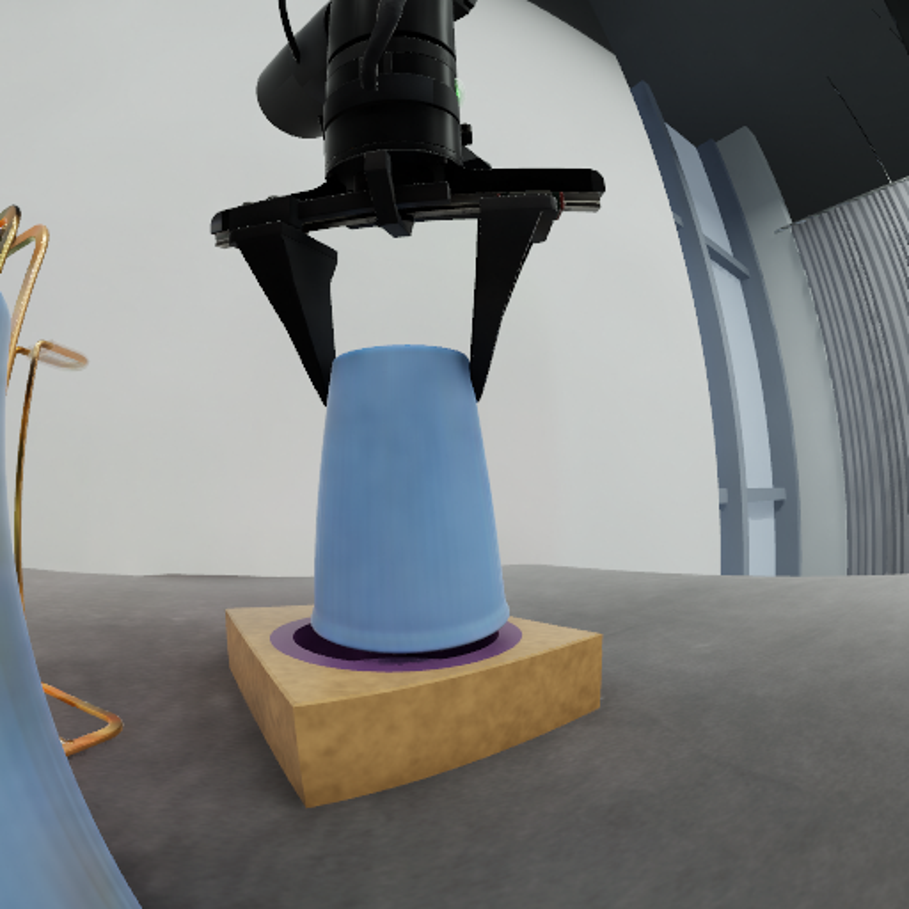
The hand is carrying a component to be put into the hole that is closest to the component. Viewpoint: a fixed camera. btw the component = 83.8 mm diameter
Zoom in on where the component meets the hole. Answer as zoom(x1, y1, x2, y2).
zoom(160, 250, 650, 740)
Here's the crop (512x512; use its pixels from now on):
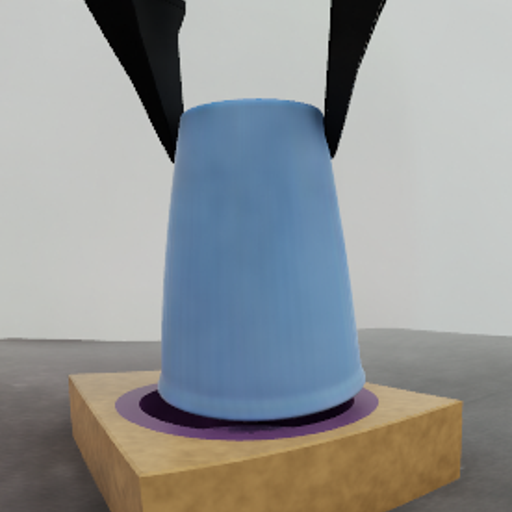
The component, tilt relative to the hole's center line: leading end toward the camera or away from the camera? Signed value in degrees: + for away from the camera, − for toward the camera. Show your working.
If it were straight, the component would be seen about 78° from end-on
It's seen about 70° from end-on
Its tail end leans 78 - 70 = 8° toward the camera, so its leading end points away from the camera
Answer: 8
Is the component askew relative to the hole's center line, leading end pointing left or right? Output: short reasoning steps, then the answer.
Leading end at [261, 381]
50 mm back along its center line: [256, 259]
If it were straight, that would be at [259, 258]
The difference has a component of 3.6 px left
At about 2.51 px/mm, that's 3.6 / 2.51 = 1.4 mm
Its tail end leans asin(1.4 / 50) = 2° that way, so its leading end points right
Answer: right
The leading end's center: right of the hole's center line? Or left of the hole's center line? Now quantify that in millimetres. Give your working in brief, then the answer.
Leading end at [261, 381], hole at [246, 399]
Gap along the axis ≈ 7.9 mm
Pushed straight in, it lands at [262, 399]
Its miss has a component of 15.4 px right
Scale that way ≈ 2.45 px/mm
Offset = 15.4 / 2.45 = 6.3 mm
Answer: right, 6.3 mm
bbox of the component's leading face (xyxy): [158, 352, 365, 422]
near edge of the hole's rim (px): [245, 431]
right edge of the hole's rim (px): [352, 395]
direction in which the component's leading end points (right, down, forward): [0.03, 1.00, 0.00]
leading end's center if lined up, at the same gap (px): [246, 381]
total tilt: 8°
